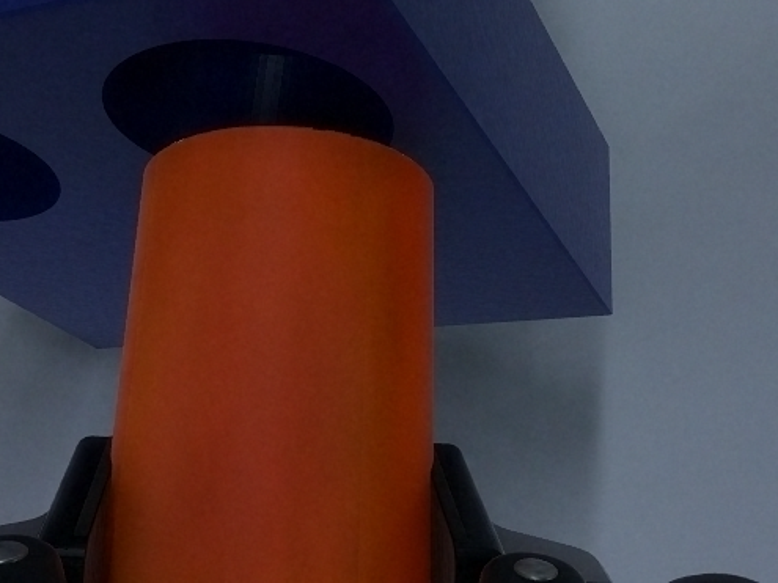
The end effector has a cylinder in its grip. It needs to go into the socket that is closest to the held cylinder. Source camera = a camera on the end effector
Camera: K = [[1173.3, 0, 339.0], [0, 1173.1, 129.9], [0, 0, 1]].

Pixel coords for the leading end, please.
(289, 187)
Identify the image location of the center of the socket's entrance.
(248, 119)
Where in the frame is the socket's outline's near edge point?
(255, 41)
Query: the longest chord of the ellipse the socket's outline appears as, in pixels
294 px
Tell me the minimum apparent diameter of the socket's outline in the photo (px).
140 px
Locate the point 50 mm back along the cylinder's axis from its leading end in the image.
(269, 519)
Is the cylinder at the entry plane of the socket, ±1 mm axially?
No
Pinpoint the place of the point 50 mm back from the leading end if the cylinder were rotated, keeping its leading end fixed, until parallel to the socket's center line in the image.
(248, 514)
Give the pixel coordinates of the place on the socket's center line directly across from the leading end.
(240, 174)
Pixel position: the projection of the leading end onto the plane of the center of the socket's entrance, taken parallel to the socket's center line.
(295, 132)
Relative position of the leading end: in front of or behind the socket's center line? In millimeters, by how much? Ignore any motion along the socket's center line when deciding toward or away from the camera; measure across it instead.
Behind, 2.3 mm
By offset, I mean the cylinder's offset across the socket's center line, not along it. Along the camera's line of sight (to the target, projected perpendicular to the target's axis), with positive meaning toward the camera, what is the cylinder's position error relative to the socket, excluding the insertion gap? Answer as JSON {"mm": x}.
{"mm": -2.3}
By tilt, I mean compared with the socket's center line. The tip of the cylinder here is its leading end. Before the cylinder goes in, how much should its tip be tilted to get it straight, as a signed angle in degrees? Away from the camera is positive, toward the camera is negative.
+2.6°
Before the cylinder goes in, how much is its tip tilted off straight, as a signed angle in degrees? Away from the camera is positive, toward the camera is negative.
-2.6°
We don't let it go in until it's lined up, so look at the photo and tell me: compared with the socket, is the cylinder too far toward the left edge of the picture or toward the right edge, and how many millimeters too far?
Toward the right edge, 7.9 mm
